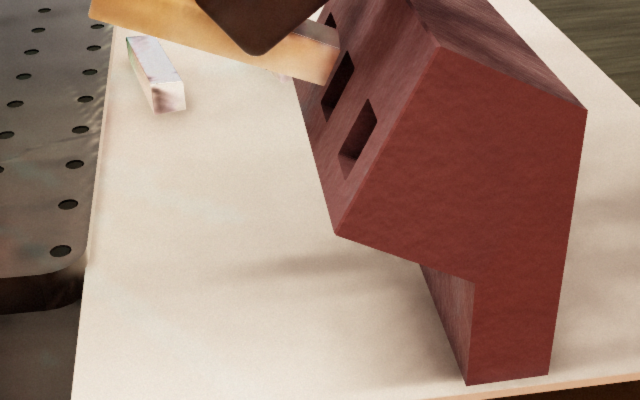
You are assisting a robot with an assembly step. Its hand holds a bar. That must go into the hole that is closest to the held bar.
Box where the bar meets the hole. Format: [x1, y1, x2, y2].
[230, 0, 520, 290]
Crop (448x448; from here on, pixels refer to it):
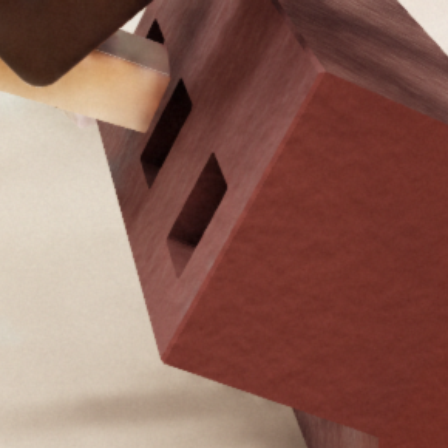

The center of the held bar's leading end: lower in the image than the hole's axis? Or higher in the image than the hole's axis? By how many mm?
5.7 mm higher

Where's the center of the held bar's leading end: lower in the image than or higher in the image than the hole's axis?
Higher

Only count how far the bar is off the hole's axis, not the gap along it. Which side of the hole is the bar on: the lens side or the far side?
the far side

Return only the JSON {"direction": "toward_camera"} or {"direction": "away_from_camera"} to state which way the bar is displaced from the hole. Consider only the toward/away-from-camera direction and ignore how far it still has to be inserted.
{"direction": "away_from_camera"}

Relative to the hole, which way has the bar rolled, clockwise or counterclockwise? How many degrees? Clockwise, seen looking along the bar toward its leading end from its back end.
13° clockwise

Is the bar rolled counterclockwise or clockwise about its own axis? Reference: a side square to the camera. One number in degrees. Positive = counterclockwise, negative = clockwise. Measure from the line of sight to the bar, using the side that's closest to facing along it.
-30

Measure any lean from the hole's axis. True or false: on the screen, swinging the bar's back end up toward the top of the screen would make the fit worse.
False

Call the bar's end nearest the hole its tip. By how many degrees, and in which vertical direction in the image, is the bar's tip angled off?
5° up

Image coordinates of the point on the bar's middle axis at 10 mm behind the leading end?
[98, 71]

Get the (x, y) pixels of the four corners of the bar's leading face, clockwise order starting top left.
[170, 45], [174, 77], [146, 135], [143, 102]

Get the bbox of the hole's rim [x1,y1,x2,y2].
[139, 76, 193, 190]

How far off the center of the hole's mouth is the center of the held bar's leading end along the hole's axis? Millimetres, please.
3.3 mm

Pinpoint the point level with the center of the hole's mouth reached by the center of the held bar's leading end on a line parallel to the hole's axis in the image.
[176, 97]

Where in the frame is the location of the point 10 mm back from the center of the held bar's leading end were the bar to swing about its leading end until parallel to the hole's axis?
[100, 66]
